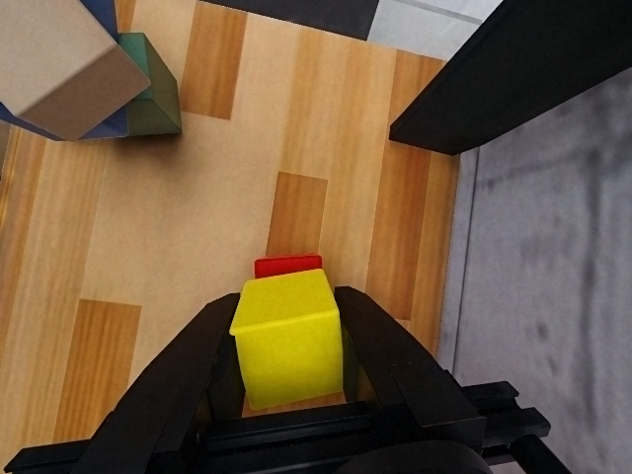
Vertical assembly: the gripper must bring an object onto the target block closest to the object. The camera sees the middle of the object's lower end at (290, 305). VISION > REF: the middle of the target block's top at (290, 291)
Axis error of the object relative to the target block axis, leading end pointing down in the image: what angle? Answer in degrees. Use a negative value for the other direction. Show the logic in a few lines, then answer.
Leading end at (290, 305)
20 mm back along its center line: (292, 341)
If it were straight, that would be at (289, 322)
The difference has a component of 19.9 px down in the image
At about 3.16 px/mm, that's 19.9 / 3.16 = 6.3 mm
Its back end leans asin(6.3 / 20) = 18° that way, so its leading end points up in the image
Answer: -18

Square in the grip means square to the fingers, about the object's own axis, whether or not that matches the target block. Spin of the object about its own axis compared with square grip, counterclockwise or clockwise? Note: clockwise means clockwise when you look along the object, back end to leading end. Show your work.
Across its leading end, its midline runs from (252, 312) to (326, 299)
Square in the fingers, that would run from (252, 309) to (326, 302)
So it's rolled about 6° counterclockwise
Answer: Counterclockwise

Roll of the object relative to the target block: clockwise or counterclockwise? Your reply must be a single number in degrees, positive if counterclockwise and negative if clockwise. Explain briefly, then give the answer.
Across its leading end, its midline runs from (252, 312) to (326, 299)
Matched to the target block, that would run from (252, 309) to (326, 302)
So it's rolled about 5° counterclockwise
Answer: 5

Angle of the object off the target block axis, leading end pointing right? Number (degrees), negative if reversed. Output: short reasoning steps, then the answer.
Leading end at (290, 305)
20 mm back along its center line: (292, 341)
If it were straight, that would be at (289, 322)
The difference has a component of 2.6 px right
At about 3.15 px/mm, that's 2.6 / 3.15 = 0.8 mm
Its back end leans asin(0.8 / 20) = 2° that way, so its leading end points left
Answer: -2

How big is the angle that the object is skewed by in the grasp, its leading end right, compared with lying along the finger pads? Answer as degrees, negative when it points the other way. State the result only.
0

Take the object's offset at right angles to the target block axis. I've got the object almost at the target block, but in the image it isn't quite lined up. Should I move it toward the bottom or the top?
top

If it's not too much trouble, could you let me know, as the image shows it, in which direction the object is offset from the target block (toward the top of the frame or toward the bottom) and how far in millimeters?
Toward the bottom of the frame, 4.4 mm

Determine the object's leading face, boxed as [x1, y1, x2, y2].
[245, 266, 330, 342]

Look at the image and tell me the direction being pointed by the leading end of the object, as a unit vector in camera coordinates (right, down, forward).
[-0.13, -0.28, 0.95]

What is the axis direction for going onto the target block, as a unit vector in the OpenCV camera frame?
[-0.10, 0.03, 0.99]

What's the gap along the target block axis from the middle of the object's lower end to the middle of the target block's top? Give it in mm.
Can't tell exactly from nearly end-on: about 3 to 15 mm. A look from the side would help.

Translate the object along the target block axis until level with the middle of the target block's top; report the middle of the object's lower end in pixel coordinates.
(290, 301)
